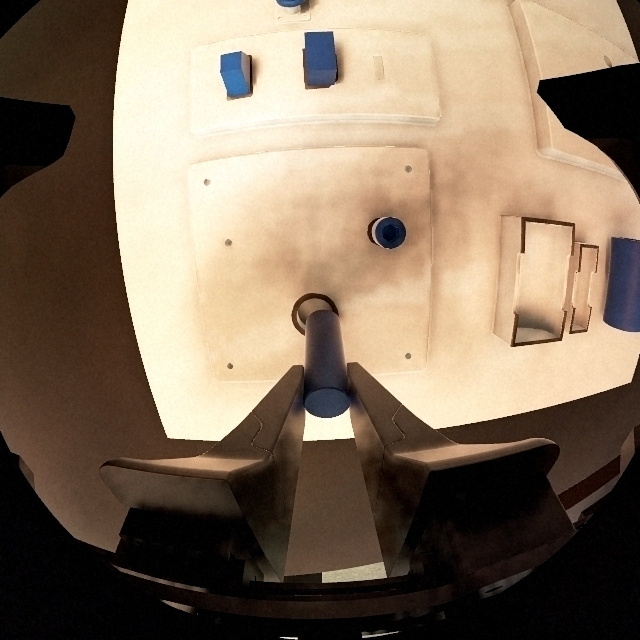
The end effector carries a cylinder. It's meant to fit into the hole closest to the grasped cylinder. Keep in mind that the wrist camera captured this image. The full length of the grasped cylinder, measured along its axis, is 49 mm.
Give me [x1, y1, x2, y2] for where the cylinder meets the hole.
[240, 240, 430, 430]
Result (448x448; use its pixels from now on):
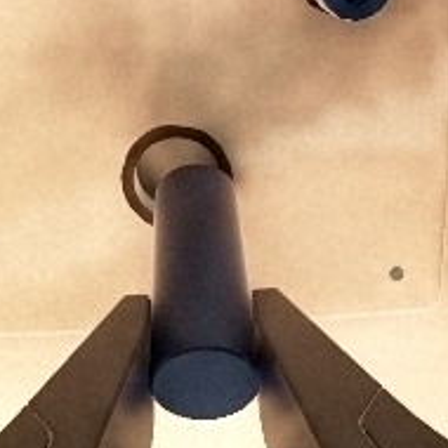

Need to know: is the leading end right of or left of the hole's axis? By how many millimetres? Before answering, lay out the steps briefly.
Leading end at (196, 197), hole at (177, 180)
Gap along the axis ≈ 2.5 mm
Pushed straight in, it lands at (195, 193)
Its miss has a component of 18.5 px right
Scale that way ≈ 5.06 px/mm
Offset = 18.5 / 5.06 = 3.7 mm
=> 3.7 mm right

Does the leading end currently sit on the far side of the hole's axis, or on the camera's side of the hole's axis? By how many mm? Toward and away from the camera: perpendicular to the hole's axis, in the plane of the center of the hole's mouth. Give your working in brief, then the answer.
Leading end at (196, 197), hole at (177, 180)
Gap along the axis ≈ 2.5 mm
Pushed straight in, it lands at (195, 193)
Its miss has a component of 14.3 px away from the camera
Scale that way ≈ 4.81 px/mm
Offset = 14.3 / 4.81 = 3.0 mm
=> 3.0 mm to the far side

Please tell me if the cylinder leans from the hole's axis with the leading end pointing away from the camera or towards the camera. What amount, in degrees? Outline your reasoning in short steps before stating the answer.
If it were straight, the cylinder would be seen about 19° from end-on
It's seen about 33° from end-on
Its tail end leans 33 - 19 = 14° away from the camera, so its leading end points towards the camera
=> 14° towards

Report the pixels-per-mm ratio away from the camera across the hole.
4.8

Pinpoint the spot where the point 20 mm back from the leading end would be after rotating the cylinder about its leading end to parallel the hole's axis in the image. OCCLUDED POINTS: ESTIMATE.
(198, 236)

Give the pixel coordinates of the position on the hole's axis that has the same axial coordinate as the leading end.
(177, 183)
